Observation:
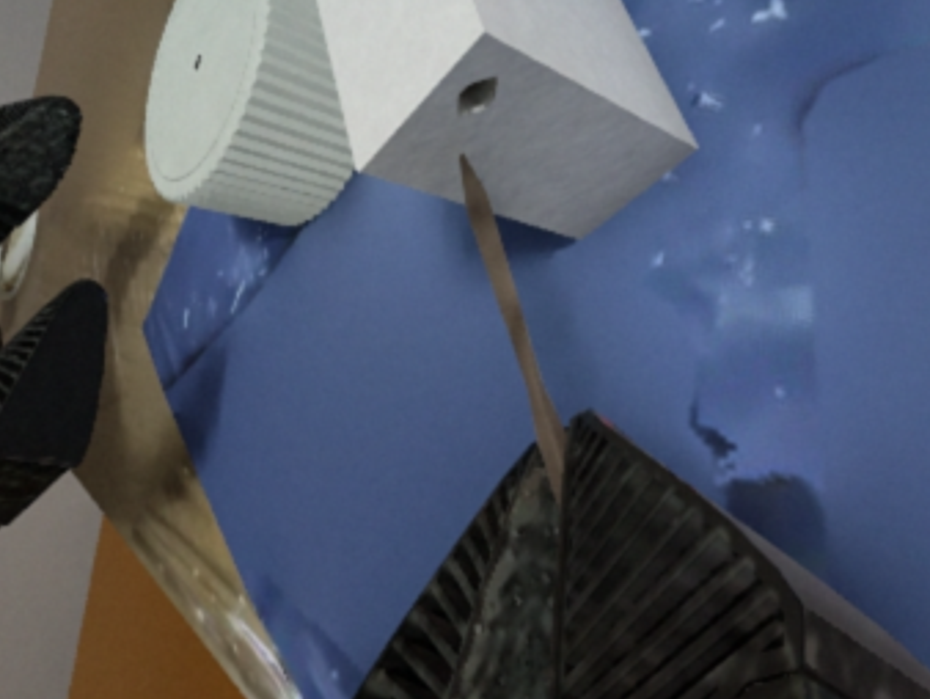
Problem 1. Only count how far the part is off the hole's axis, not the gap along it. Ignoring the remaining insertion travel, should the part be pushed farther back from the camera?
No.
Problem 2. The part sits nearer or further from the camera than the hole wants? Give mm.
Further, 12.0 mm.
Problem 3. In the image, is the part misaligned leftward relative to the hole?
Yes
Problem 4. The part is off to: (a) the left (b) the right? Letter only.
a
